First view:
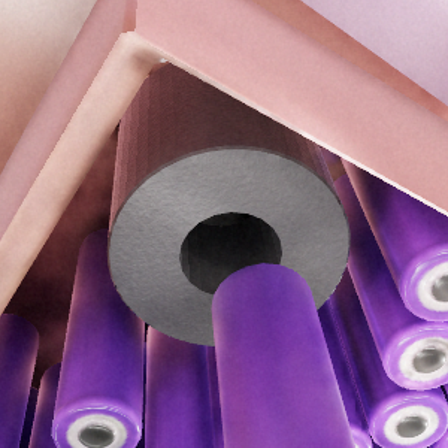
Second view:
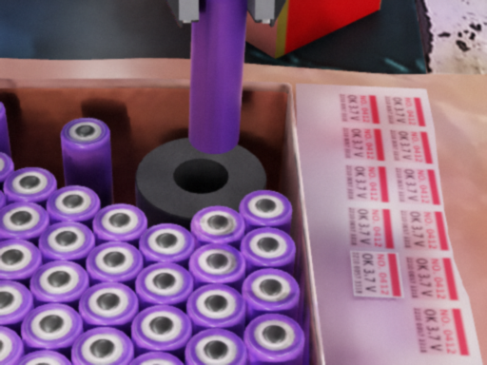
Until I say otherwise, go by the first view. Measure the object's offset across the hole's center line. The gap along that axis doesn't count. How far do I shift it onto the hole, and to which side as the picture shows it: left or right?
4 mm to the left

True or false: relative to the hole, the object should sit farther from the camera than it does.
True
